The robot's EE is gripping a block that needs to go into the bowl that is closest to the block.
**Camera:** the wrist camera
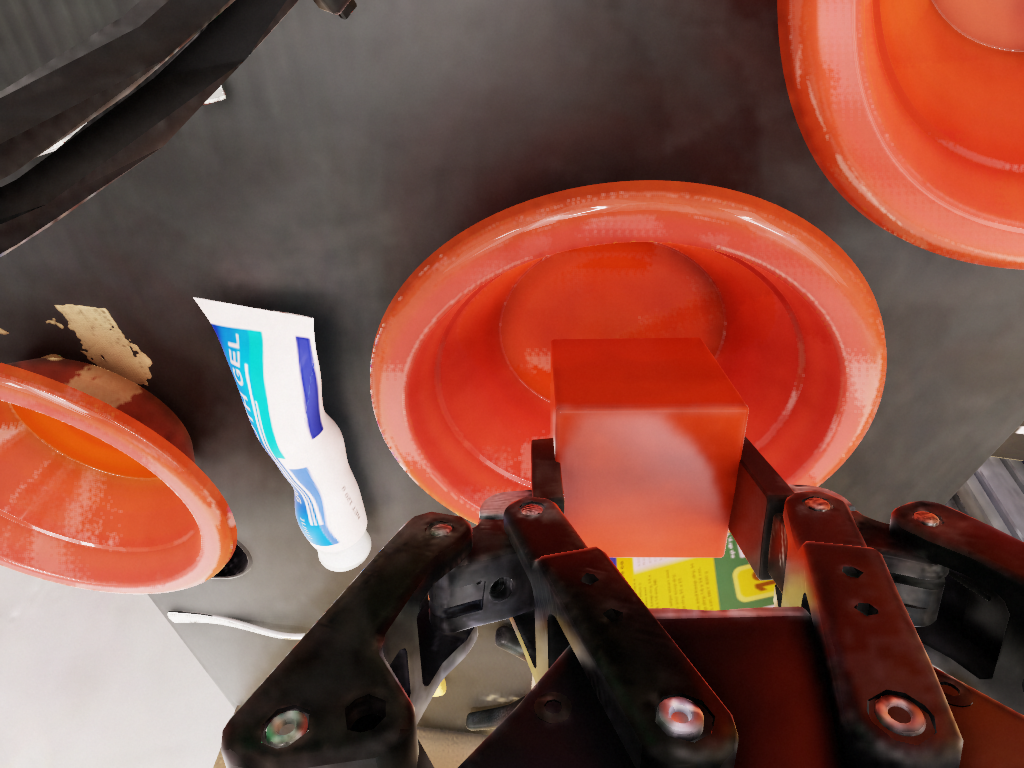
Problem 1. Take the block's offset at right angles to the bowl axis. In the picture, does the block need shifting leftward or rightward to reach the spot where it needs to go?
It needs shifting leftward.

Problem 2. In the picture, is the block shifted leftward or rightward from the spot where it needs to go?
It's shifted rightward.

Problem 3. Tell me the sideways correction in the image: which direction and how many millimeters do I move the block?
Left, 2.9 mm

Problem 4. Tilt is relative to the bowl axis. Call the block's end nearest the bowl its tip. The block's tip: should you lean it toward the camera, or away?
toward

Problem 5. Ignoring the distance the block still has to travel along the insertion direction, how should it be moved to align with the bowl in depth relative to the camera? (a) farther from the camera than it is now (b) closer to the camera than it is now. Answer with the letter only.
a

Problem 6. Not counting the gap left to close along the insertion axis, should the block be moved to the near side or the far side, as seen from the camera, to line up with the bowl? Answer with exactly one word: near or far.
far

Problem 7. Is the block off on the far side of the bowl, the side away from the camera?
No

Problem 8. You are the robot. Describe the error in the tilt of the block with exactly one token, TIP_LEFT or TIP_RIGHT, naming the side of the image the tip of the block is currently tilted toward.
TIP_LEFT

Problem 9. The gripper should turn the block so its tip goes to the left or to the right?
So the tip goes to the right.

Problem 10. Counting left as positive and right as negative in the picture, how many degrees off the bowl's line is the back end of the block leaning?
-5°
